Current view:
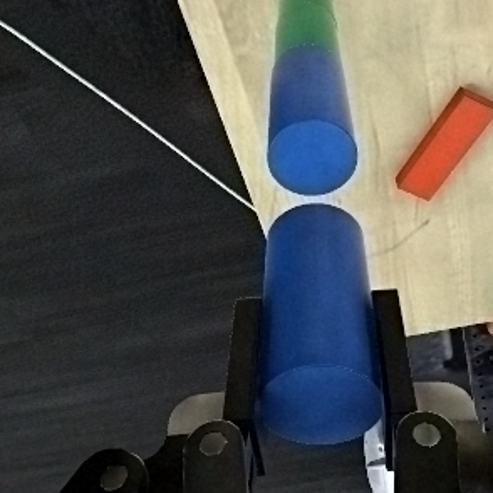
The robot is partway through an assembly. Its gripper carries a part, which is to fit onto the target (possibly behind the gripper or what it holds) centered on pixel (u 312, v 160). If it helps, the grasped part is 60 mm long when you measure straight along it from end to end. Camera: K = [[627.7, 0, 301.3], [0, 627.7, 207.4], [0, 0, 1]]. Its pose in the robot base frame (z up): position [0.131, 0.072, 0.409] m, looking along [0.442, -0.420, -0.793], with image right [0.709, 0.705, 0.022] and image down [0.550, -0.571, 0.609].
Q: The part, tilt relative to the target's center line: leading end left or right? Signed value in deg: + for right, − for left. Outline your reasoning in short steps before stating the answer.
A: Leading end at (315, 241)
50 mm back along its center line: (319, 374)
If it were straight, that would be at (323, 376)
The difference has a component of 3.2 px left
At about 4.16 px/mm, that's 3.2 / 4.16 = 0.8 mm
Its back end leans asin(0.8 / 50) = 1° that way, so its leading end points right
=> +1
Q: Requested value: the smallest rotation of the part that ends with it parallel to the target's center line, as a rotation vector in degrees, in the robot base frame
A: [0, 1, 0]
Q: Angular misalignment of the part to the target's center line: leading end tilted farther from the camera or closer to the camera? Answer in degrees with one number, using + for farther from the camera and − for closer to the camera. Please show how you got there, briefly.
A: Leading end at (315, 241)
50 mm back along its center line: (319, 374)
If it were straight, that would be at (323, 376)
The difference has a component of 2.5 px closer to the camera
At about 2.62 px/mm, that's 2.5 / 2.62 = 1.0 mm
Its back end leans asin(1.0 / 50) = 1° that way, so its leading end points farther from the camera
=> +1
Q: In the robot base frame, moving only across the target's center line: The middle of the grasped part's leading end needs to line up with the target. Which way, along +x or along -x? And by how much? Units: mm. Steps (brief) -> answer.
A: Move right ≈ 0.7 mm, along [0.66, 0.75, 0.00]
Move farther from the camera ≈ -13.2 mm, along [0.75, -0.66, 0.00]
x: 0.7 × 0.66 + -13.2 × 0.75 = -9.4 mm
=> -x, 9.4 mm
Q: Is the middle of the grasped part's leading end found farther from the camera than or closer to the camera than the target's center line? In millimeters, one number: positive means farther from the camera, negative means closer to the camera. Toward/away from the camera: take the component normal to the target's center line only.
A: +13.2
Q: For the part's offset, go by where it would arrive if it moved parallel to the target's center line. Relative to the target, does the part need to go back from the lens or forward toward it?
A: Forward toward the lens, 13.2 mm.
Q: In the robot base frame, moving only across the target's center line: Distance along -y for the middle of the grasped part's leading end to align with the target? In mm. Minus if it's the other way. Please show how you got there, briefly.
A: Move right ≈ 0.7 mm, along [0.66, 0.75, 0.00]
Move farther from the camera ≈ -13.2 mm, along [0.75, -0.66, 0.00]
y: 0.7 × 0.75 + -13.2 × -0.66 = 9.2 mm
=> -9.2
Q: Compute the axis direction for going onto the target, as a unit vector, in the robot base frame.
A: [0.00, 0.00, -1.00]
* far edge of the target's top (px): (314, 197)
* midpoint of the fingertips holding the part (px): (318, 319)
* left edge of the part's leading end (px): (267, 243)
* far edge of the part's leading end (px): (317, 276)
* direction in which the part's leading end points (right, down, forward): [-0.01, -0.59, 0.80]
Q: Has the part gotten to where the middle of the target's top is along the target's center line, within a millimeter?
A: no
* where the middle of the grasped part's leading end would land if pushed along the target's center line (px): (312, 193)
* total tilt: 1 degree
